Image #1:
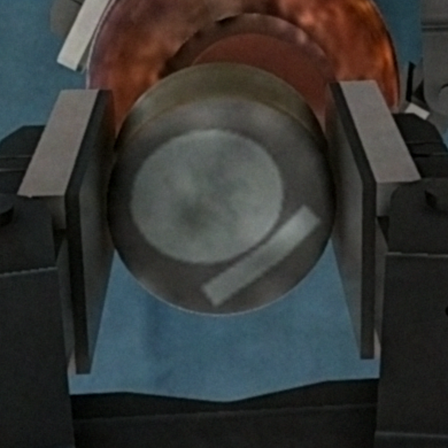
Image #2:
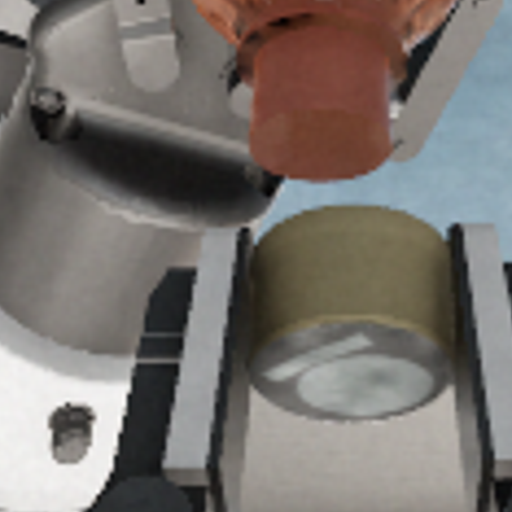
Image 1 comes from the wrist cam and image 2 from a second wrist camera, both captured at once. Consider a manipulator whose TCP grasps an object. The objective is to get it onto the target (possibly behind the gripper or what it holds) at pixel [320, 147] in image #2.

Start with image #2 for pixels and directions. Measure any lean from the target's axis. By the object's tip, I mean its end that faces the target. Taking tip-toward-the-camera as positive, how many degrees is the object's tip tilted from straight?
-8 degrees

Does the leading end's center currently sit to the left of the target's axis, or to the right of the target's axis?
Right

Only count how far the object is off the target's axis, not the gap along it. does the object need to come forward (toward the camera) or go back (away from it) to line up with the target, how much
back, 5.7 mm

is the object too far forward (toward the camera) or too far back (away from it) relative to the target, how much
too far forward, 5.7 mm
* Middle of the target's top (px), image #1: x=253, y=112
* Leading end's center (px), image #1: x=221, y=168
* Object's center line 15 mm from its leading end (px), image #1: x=222, y=201
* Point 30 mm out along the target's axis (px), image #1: x=261, y=134
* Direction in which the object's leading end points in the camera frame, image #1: [-0.09, -0.14, 0.99]
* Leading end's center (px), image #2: x=351, y=262
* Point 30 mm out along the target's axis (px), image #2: x=315, y=325
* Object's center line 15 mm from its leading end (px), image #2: x=351, y=359
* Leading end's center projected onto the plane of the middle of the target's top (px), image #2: x=352, y=131
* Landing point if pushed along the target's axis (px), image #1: x=220, y=147
